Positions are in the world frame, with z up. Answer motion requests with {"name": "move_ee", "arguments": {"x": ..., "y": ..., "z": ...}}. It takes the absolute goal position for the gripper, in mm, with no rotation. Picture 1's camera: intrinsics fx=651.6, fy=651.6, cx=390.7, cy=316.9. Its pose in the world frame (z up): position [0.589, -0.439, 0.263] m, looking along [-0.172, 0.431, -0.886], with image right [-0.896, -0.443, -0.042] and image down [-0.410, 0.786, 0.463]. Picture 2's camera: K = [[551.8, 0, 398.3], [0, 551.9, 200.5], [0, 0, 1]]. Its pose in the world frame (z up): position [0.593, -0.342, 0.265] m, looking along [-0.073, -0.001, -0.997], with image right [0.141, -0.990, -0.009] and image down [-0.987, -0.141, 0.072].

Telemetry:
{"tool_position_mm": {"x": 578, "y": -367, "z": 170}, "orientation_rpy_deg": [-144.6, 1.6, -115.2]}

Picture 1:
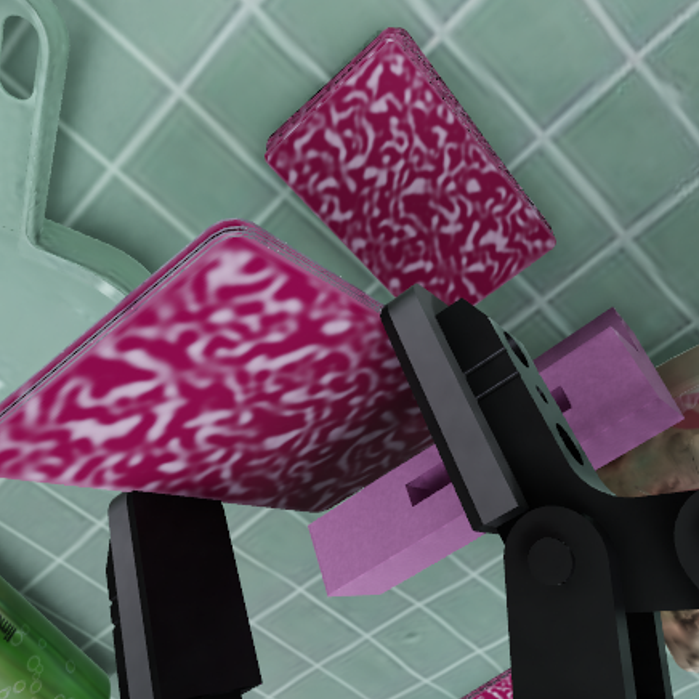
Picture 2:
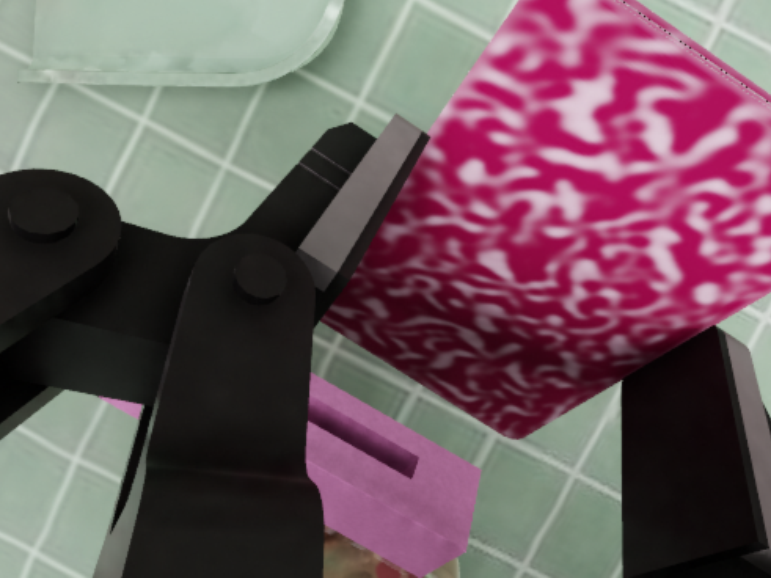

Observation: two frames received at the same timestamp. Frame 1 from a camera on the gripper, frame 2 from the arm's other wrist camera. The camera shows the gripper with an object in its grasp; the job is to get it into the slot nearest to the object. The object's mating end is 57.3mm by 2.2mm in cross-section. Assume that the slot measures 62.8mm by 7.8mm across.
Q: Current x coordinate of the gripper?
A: 578 mm
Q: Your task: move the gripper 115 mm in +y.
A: {"name": "move_ee", "arguments": {"x": 578, "y": -252, "z": 170}}
